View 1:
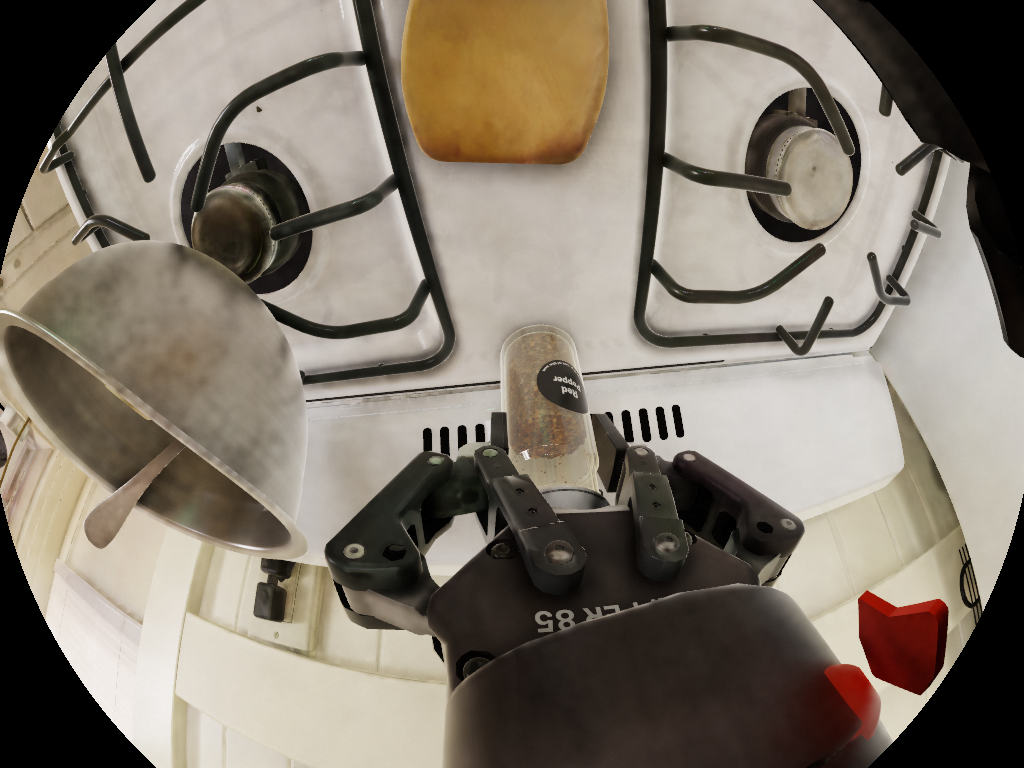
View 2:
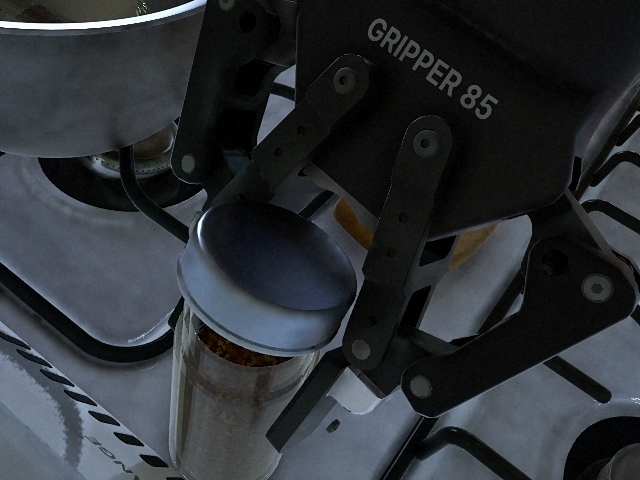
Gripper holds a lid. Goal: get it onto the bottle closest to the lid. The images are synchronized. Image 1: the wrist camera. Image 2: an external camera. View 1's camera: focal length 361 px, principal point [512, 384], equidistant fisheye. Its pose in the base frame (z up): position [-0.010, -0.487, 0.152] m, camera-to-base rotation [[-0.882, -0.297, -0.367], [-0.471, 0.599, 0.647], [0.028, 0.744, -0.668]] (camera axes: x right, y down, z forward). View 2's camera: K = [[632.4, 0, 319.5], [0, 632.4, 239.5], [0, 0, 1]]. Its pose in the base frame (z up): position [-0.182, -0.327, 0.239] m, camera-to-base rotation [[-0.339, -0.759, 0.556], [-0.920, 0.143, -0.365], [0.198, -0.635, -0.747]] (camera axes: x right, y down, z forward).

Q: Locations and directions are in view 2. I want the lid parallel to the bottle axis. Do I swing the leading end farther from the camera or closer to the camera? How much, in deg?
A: 16° farther

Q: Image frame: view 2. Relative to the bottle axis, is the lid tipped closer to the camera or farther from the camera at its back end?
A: farther

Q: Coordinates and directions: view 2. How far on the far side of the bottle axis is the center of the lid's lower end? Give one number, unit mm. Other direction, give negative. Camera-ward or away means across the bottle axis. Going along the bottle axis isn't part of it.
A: -0.3

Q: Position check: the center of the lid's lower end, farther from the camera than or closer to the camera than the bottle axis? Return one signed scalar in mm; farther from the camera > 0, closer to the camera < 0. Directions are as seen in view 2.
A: -0.3

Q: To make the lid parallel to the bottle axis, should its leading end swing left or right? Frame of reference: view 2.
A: right

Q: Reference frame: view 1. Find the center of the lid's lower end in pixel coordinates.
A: [557, 523]

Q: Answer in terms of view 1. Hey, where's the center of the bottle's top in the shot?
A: [553, 502]

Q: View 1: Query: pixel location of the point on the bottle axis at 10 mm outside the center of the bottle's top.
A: [555, 524]

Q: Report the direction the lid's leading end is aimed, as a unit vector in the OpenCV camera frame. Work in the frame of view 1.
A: [-0.04, -0.48, 0.88]

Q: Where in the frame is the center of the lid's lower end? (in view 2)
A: [260, 290]

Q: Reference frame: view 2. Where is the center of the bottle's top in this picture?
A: [255, 309]

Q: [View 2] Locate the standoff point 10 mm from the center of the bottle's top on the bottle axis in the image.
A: [259, 288]

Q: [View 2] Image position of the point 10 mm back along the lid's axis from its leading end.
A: [275, 262]

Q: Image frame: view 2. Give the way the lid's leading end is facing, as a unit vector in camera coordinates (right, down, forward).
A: [-0.41, 0.75, 0.52]

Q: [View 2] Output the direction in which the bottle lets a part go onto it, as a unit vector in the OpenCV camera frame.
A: [-0.20, 0.64, 0.75]

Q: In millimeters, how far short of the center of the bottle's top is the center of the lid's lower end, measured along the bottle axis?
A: 9.5 mm

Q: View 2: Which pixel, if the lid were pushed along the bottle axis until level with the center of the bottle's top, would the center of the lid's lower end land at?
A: [256, 310]

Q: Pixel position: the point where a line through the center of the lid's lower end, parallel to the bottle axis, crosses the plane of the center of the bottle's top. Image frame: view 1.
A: [555, 502]
